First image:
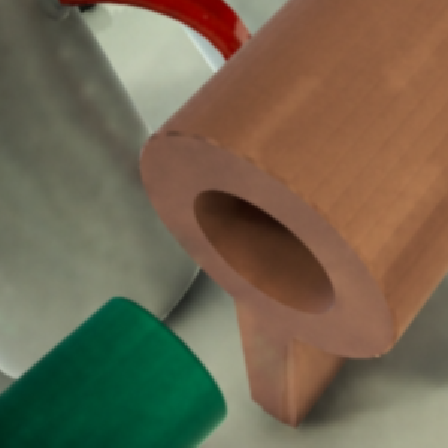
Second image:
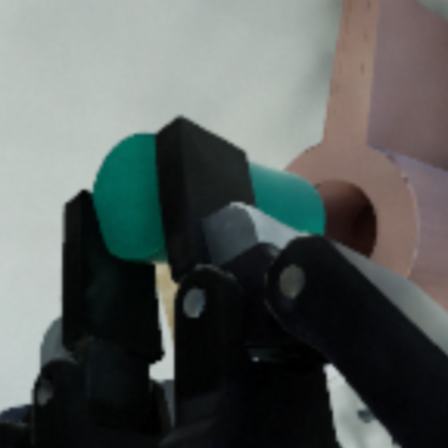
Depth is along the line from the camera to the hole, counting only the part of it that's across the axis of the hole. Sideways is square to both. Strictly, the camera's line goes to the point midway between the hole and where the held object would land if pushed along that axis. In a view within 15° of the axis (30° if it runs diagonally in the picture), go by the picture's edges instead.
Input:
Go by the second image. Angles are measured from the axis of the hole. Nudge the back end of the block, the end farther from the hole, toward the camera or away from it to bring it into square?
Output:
Away from it
